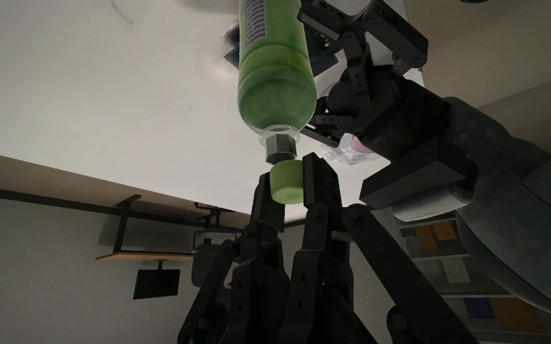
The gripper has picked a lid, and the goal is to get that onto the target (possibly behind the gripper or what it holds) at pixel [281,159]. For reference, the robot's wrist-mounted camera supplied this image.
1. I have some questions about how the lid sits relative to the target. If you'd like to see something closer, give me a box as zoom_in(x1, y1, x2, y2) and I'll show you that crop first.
zoom_in(230, 110, 340, 220)
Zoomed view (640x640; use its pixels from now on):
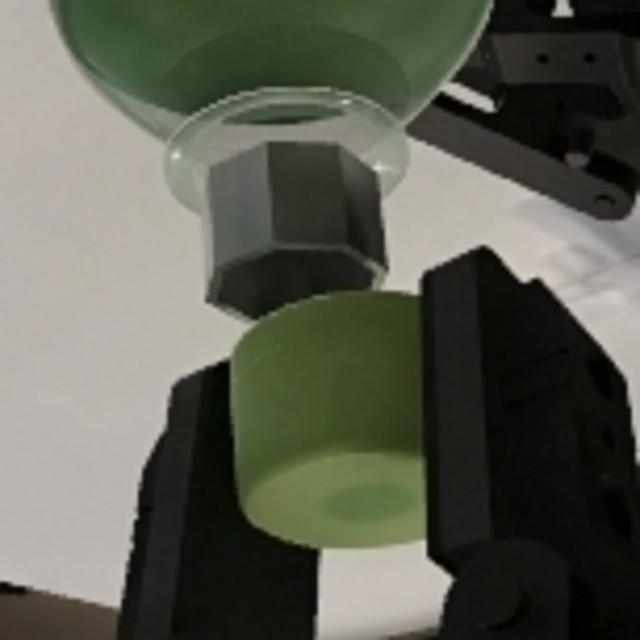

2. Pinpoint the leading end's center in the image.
(357, 359)

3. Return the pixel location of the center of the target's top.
(295, 287)

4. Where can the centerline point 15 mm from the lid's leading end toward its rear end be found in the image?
(368, 478)

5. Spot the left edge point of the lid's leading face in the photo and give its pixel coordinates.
(230, 369)

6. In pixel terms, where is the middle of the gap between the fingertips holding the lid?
(368, 400)

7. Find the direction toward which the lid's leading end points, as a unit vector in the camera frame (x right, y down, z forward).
[-0.04, -0.86, 0.50]

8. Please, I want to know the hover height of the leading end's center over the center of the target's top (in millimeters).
16 mm

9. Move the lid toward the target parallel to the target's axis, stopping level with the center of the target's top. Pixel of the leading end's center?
(345, 236)

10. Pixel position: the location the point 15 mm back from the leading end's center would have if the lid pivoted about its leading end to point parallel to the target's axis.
(368, 483)

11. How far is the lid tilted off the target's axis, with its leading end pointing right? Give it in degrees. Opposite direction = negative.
0

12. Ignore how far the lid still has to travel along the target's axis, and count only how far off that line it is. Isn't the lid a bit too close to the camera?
Yes

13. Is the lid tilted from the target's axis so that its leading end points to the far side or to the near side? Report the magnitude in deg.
far side, 5°

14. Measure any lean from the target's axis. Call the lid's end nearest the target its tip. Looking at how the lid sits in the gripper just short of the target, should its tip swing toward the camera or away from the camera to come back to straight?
Its tip should swing 5° toward the camera.

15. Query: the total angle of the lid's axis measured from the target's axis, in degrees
5°
